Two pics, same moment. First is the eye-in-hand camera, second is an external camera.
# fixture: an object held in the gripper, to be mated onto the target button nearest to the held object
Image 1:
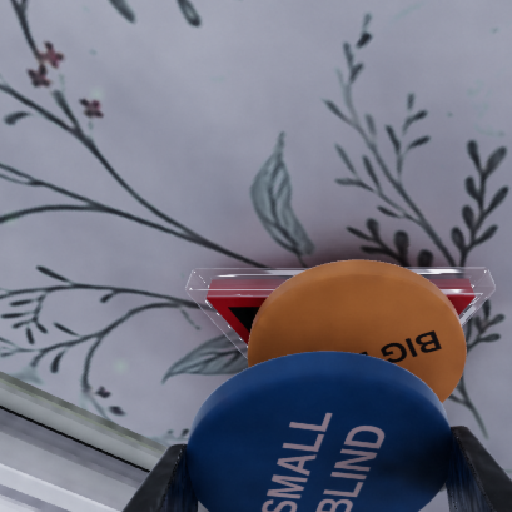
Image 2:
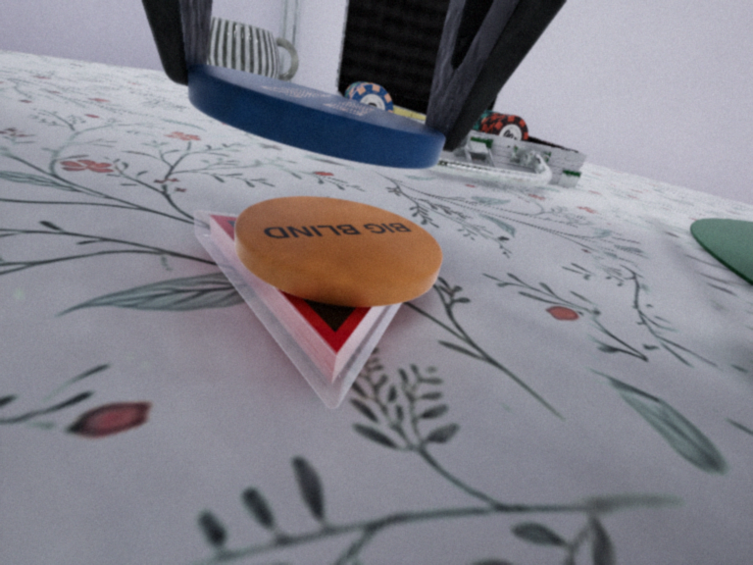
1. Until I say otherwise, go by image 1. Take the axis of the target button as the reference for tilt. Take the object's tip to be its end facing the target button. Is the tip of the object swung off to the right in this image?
No.
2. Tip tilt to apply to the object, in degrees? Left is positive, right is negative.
-3.5°
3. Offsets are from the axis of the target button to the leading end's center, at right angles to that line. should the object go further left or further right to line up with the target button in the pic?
further right
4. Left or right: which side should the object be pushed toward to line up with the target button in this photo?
right
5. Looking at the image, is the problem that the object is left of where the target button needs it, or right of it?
It's left of it.
